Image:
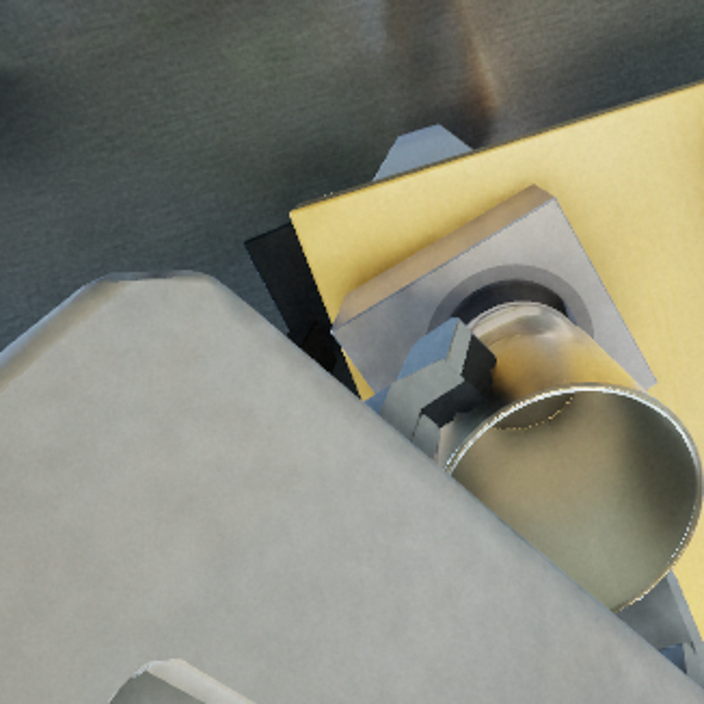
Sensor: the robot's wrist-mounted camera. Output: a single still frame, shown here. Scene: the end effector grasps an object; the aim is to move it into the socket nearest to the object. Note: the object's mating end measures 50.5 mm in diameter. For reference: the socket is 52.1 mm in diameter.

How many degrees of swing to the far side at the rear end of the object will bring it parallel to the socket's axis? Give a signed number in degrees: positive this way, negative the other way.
-3
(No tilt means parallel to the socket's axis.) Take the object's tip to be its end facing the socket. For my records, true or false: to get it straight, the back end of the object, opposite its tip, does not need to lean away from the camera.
True
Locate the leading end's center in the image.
[517, 364]
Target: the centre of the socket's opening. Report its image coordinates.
[511, 347]
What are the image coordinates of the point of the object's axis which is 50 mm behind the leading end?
[550, 455]
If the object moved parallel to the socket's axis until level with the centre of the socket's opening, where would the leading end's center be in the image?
[510, 348]
